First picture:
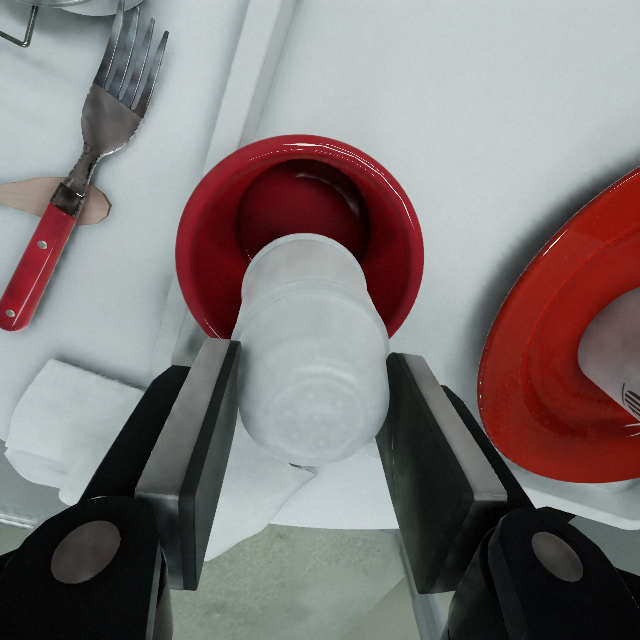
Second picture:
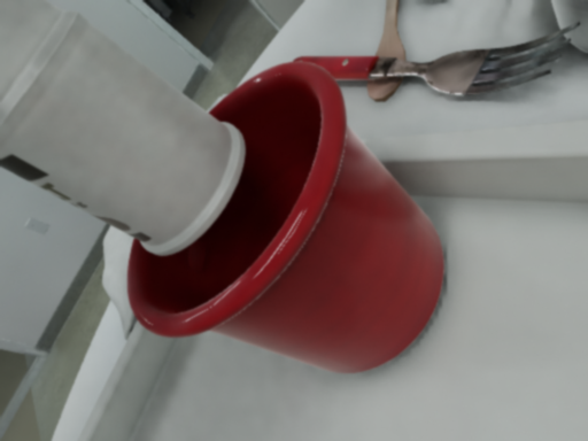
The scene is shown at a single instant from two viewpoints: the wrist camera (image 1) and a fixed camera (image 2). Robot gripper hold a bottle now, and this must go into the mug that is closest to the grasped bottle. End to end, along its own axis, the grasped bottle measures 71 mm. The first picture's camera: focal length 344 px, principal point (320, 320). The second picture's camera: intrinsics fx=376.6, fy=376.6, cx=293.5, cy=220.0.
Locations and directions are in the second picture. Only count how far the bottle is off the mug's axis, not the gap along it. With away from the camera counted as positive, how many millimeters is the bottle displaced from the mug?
5 mm

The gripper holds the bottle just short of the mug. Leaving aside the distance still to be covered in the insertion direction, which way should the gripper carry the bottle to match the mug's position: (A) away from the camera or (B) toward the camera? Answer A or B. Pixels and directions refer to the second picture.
B

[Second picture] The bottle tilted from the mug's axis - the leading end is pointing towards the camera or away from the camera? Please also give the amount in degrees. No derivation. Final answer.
Away, 4°

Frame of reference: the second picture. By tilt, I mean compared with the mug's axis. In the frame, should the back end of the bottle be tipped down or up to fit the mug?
down

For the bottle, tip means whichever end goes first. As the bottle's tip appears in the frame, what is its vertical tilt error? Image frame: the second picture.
Tip tilted down
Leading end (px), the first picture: (304, 295)
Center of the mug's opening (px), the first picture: (300, 274)
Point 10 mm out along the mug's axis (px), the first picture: (300, 283)
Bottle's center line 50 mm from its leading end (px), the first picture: (311, 363)
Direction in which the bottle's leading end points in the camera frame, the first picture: [-0.07, -0.39, 0.92]
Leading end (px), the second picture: (192, 187)
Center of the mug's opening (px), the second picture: (215, 181)
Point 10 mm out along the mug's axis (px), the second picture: (187, 163)
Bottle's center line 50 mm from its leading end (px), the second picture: (14, 74)
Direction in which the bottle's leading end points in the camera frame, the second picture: [0.61, 0.45, 0.66]
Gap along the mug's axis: 3 mm
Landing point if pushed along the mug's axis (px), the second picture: (199, 192)
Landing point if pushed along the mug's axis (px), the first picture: (304, 292)

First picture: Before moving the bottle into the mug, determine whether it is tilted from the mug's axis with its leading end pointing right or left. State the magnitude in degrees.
Left, 1°
